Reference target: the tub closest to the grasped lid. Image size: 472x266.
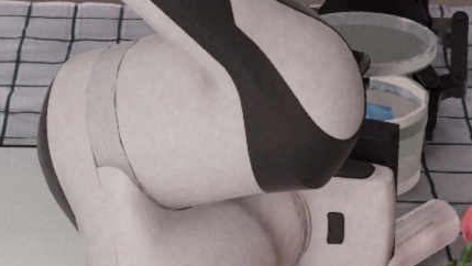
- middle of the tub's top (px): [358, 95]
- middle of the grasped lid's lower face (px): [361, 50]
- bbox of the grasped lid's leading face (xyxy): [287, 24, 435, 79]
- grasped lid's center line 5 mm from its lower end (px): [361, 44]
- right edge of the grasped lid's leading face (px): [435, 54]
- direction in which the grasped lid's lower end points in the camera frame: [-0.01, 0.91, 0.42]
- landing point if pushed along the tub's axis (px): [359, 96]

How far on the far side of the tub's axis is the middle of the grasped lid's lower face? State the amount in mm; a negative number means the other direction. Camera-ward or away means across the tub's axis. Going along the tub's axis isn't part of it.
-1.3

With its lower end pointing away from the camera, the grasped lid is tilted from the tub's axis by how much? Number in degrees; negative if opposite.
-1

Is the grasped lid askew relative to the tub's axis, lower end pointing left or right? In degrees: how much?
0°
